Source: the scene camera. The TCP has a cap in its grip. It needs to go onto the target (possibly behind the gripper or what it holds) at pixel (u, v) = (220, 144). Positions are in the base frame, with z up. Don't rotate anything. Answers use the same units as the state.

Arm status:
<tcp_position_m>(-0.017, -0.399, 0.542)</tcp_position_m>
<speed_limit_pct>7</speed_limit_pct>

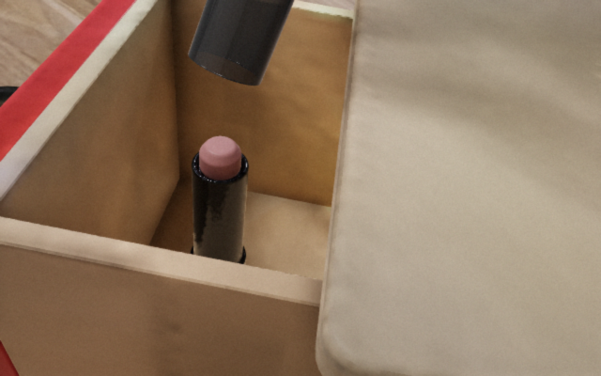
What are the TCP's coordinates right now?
(-0.017, -0.399, 0.542)
